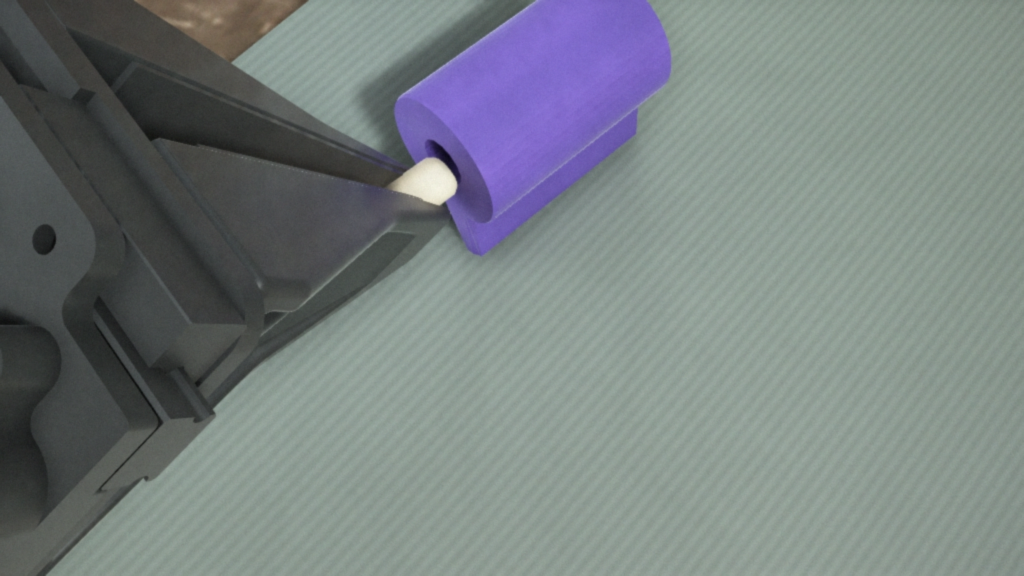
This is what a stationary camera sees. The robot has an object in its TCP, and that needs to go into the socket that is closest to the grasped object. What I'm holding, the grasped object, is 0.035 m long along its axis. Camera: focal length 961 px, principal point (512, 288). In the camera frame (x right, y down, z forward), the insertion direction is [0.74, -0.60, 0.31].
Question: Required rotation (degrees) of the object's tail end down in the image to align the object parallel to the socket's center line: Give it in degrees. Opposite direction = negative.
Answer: +1
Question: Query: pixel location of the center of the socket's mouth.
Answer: (442, 162)
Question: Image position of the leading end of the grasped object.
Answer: (446, 171)
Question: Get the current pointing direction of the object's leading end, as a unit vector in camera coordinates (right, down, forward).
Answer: [0.75, -0.59, 0.30]
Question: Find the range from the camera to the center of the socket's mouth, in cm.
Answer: 17.0 cm
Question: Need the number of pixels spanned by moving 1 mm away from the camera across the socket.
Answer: 1.9
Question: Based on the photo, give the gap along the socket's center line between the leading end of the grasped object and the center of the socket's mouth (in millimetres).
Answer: 0.6 mm
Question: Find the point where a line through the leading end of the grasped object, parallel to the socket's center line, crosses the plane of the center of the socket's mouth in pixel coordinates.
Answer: (449, 169)
